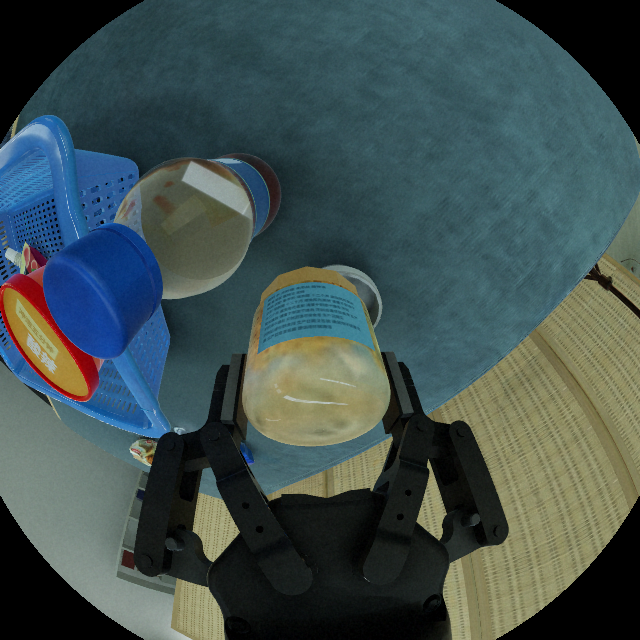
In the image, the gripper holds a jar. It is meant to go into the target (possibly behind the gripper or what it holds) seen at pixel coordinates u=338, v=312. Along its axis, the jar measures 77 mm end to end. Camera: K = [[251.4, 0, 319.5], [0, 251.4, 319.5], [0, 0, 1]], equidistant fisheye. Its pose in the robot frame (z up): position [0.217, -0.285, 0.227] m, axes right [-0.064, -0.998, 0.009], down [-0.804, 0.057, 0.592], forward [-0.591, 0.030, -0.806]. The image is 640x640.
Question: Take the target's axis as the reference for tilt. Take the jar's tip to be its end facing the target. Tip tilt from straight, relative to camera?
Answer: 7° toward the camera.
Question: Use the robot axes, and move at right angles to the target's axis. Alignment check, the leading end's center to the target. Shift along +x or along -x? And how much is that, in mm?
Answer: 25.3 mm -x
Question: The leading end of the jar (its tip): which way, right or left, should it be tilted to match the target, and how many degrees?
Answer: Right, 3°
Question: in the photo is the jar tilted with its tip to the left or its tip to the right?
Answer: left
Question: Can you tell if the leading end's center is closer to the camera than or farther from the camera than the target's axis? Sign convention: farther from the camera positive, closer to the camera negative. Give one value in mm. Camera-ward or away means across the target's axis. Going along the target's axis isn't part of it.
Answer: -25.1
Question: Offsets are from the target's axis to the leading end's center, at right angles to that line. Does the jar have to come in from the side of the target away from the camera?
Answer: No
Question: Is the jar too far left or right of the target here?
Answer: left
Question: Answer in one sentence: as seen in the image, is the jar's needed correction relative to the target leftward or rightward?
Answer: Its needed correction is rightward.
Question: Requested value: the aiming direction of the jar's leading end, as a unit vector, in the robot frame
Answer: [0.13, 0.06, -0.99]
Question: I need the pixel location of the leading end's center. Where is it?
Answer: (310, 310)
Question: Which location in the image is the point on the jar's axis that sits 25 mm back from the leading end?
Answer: (312, 340)
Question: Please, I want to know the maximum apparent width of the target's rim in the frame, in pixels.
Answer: 82
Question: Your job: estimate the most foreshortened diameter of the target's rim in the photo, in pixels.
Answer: 67
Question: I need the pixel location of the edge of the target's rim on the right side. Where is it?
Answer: (379, 310)
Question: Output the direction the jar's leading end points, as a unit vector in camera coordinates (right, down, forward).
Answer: [-0.07, -0.68, 0.73]
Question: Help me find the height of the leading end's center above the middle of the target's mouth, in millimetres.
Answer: 32.2
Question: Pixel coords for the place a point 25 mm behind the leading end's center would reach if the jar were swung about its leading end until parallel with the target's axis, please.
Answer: (309, 336)
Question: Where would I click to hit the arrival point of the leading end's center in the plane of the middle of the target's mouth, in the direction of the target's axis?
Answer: (311, 285)
